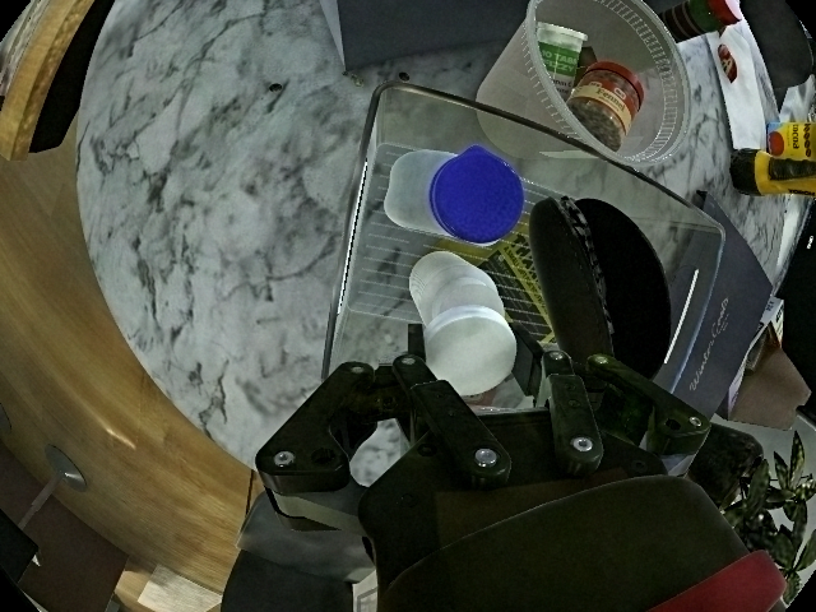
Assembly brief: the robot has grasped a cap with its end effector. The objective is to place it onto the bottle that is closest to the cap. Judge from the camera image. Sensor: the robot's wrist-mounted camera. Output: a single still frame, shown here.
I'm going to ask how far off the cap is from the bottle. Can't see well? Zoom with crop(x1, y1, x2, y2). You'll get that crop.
crop(350, 240, 540, 430)
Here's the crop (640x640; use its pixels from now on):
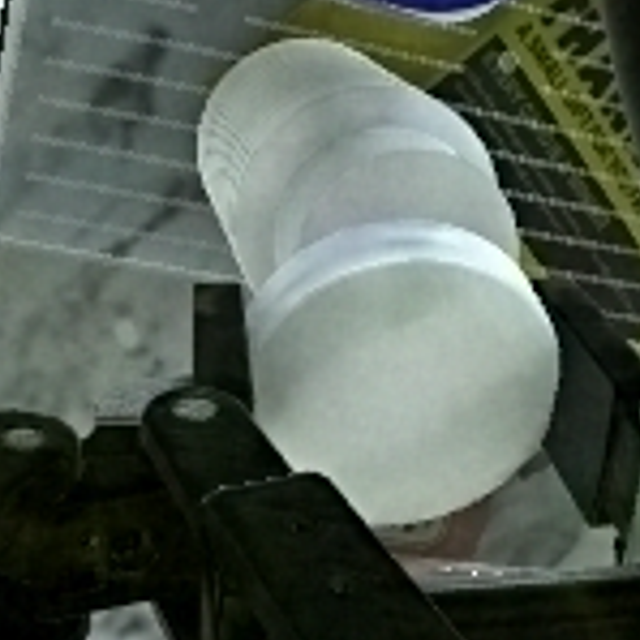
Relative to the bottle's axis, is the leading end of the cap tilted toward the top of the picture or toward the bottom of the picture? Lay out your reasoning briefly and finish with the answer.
Leading end at [390, 359]
10 mm back along its center line: [401, 399]
If it were straight, that would be at [409, 389]
The difference has a component of 10.6 px toward the bottom of the picture
At about 6.44 px/mm, that's 10.6 / 6.44 = 1.6 mm
Its rear end leans asin(1.6 / 10) = 9° that way, so its leading end points toward the top of the picture
Answer: up
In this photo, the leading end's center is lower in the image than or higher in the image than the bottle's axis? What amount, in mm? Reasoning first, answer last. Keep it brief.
Leading end at [390, 359], bottle at [408, 264]
Gap along the axis ≈ 28.5 mm
Pushed straight on, it lands at [344, 291]
Its miss has a component of 24.2 px toward the bottom of the picture
Scale that way ≈ 5.52 px/mm
Offset = 24.2 / 5.52 = 4.4 mm
Answer: 4.4 mm lower
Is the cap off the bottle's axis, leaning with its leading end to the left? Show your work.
Leading end at [390, 359]
10 mm back along its center line: [401, 399]
If it were straight, that would be at [409, 389]
The difference has a component of 6.5 px to the left
At about 6.85 px/mm, that's 6.5 / 6.85 = 0.9 mm
Its rear end leans asin(0.9 / 10) = 5° that way, so its leading end points to the right
Answer: no
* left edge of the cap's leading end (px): [231, 360]
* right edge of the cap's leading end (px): [540, 357]
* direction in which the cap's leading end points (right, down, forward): [-0.01, -0.45, 0.89]
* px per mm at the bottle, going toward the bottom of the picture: 5.5
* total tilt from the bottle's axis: 11°
